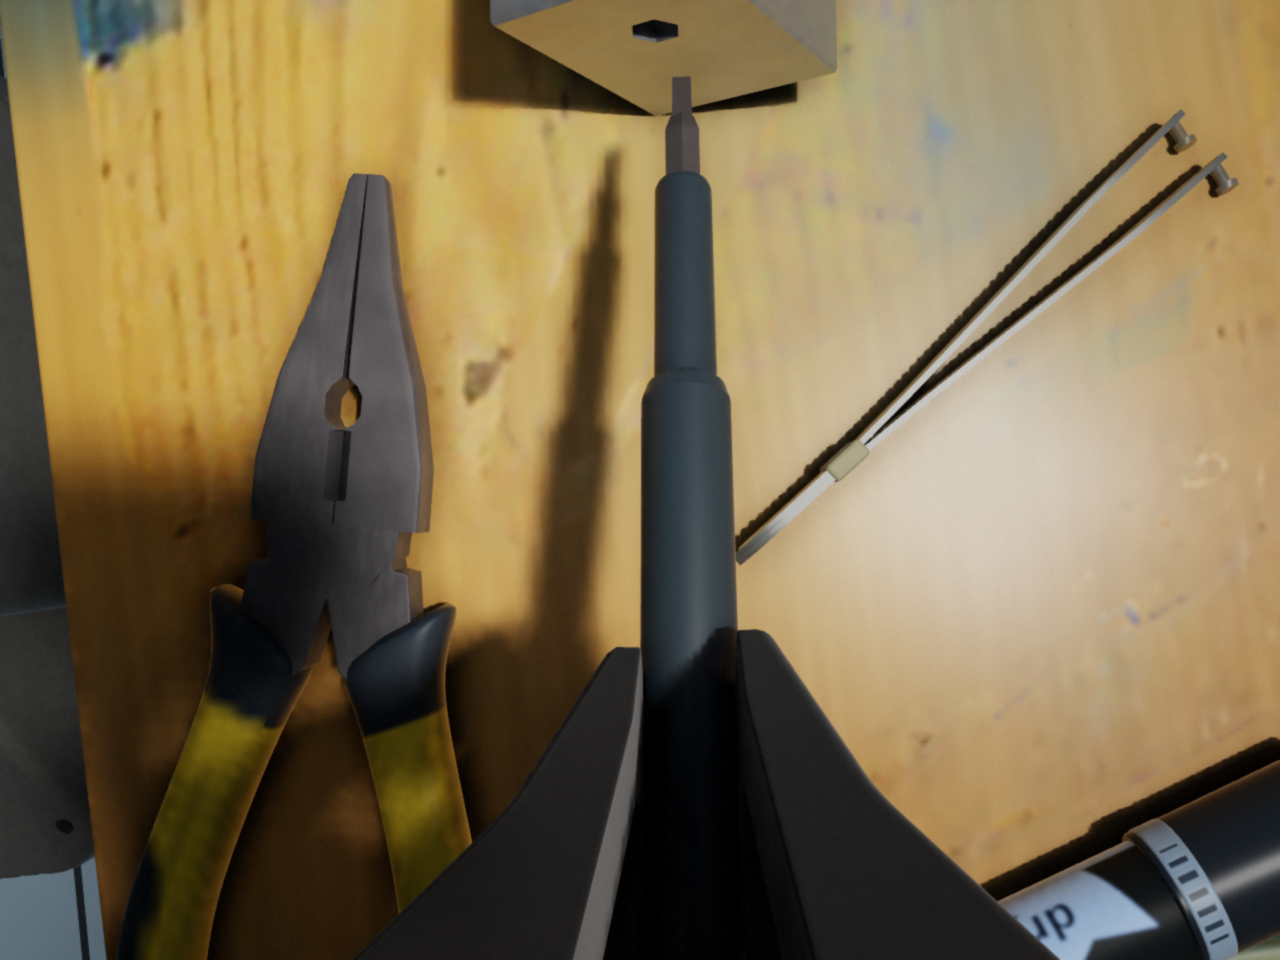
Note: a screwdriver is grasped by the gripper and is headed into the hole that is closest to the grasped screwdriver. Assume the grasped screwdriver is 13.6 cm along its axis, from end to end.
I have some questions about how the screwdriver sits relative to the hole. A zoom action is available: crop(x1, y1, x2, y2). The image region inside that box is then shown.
crop(500, 0, 910, 410)
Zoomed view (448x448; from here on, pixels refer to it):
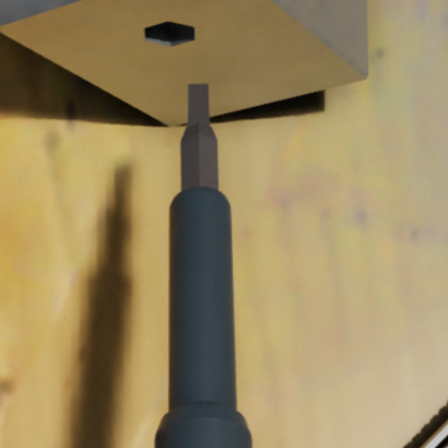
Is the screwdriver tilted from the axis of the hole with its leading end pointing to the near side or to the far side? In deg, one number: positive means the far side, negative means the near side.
21
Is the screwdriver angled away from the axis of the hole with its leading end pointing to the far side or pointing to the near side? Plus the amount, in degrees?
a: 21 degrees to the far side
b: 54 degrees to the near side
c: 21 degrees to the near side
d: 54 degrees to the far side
a
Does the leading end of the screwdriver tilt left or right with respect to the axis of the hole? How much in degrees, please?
0 degrees
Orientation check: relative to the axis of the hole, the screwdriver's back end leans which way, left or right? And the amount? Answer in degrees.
0 degrees
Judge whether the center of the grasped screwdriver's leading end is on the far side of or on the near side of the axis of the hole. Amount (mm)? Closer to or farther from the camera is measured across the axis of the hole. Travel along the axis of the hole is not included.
Near side, 3 mm
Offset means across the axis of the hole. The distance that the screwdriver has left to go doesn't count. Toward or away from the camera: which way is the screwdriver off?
Toward the camera
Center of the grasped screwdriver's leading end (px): [198, 84]
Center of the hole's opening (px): [169, 34]
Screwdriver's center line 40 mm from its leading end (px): [202, 374]
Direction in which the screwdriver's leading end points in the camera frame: [0.00, -0.92, 0.38]
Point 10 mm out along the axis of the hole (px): [171, 114]
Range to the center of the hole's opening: 16.3 cm
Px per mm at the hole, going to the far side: 3.5
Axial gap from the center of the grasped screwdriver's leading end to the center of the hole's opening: 8 mm
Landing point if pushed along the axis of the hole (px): [197, 23]
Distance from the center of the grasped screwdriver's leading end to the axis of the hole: 4 mm
